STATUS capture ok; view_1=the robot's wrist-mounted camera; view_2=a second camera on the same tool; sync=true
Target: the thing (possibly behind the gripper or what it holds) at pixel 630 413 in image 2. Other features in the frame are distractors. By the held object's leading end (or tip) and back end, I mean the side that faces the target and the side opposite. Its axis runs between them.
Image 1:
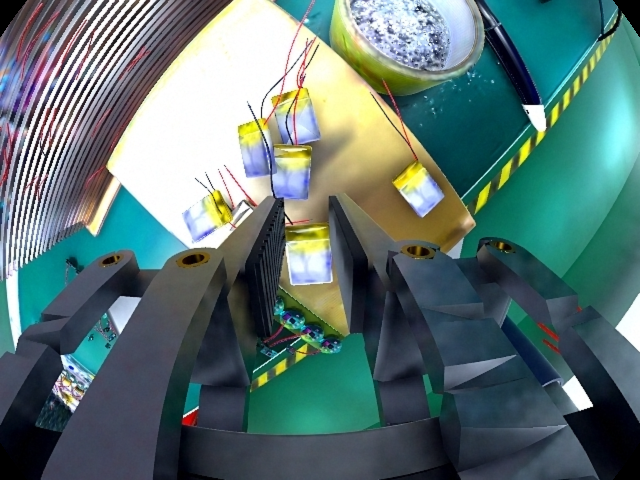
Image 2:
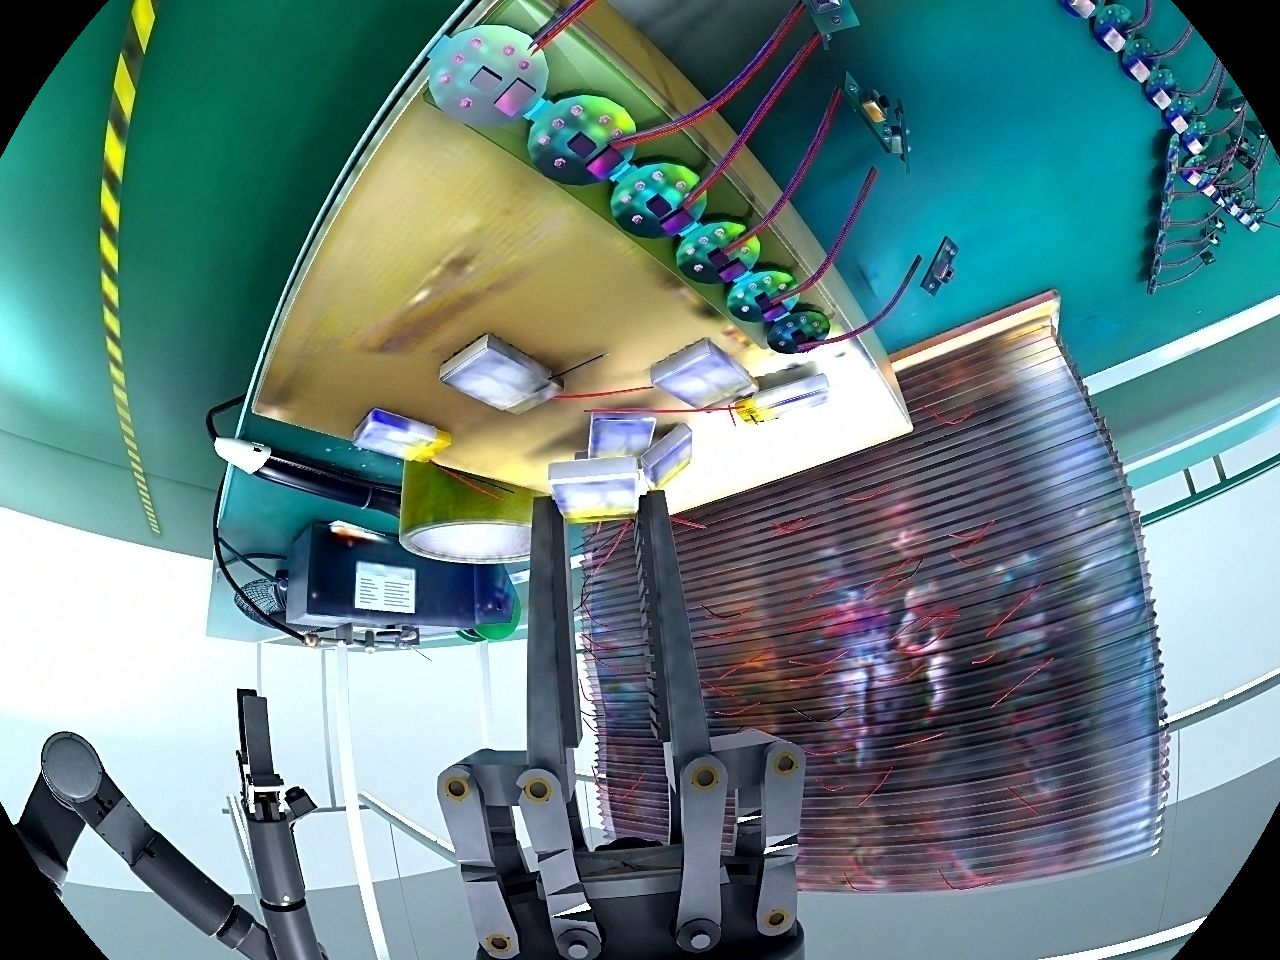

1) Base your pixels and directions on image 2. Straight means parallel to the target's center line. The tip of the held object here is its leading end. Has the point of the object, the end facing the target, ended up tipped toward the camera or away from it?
Away from it
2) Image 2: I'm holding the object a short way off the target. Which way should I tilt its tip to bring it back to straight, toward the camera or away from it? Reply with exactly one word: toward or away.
toward
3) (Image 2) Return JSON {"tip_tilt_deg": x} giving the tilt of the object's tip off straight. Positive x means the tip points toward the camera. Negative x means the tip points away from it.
{"tip_tilt_deg": -3.4}
